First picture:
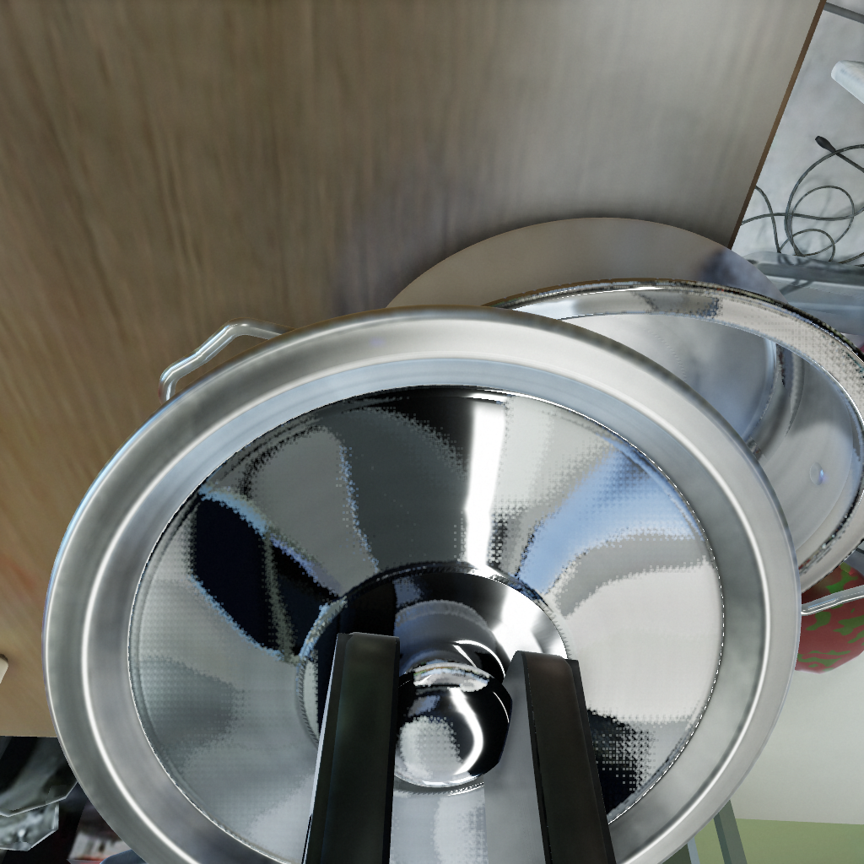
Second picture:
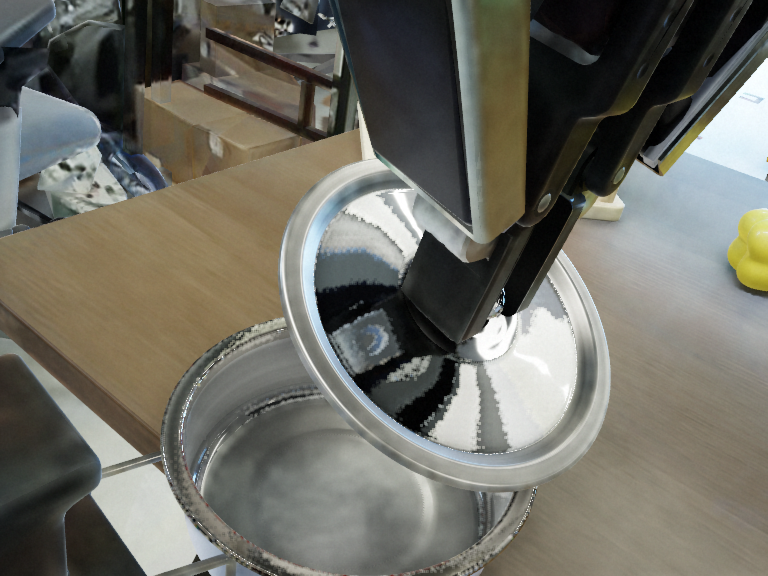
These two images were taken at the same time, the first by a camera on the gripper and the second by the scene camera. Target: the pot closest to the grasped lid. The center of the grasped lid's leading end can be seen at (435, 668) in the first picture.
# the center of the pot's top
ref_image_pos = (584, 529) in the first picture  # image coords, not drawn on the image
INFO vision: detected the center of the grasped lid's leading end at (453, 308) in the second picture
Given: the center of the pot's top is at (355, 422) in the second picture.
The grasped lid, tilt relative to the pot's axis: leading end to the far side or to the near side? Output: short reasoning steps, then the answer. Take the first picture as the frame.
If it were straight, the grasped lid would be seen about 64° from end-on
It's seen about 38° from end-on
Its rear end leans 64 - 38 = 26° to the near side, so its leading end points to the far side
Final answer: far side
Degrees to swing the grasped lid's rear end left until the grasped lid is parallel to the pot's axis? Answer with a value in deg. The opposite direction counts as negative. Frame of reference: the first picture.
9
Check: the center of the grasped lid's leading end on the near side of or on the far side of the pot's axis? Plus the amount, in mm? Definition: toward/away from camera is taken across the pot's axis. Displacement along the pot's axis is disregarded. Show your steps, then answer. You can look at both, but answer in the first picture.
The first picture: leading end at (435, 668), pot at (584, 529)
The second picture: leading end at (453, 308), pot at (355, 422)
Let g be the gap along the axis, d the offset away from the first picture's camera, and s the offset to the right in the first picture
s ≈ -24.3 mm
In the first picture it looks 15.6 mm out along the axis: 0.81 g + 0.58 d + 0.07 s = 15.6
In the second picture it looks 20.2 mm across the axis (right is positive): -0.92 d - 0.39 s = 20.2
Solving: g = 29.7 mm, d = -11.7 mm
Final answer: 11.7 mm to the near side
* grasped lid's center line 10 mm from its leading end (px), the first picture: (442, 721)
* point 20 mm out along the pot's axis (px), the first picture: (602, 634)
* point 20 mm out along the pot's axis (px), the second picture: (366, 365)
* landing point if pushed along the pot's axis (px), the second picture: (432, 391)
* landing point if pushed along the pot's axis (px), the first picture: (437, 497)
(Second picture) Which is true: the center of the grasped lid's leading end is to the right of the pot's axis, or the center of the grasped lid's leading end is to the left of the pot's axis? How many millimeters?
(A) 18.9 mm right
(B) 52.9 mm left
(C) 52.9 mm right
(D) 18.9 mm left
A
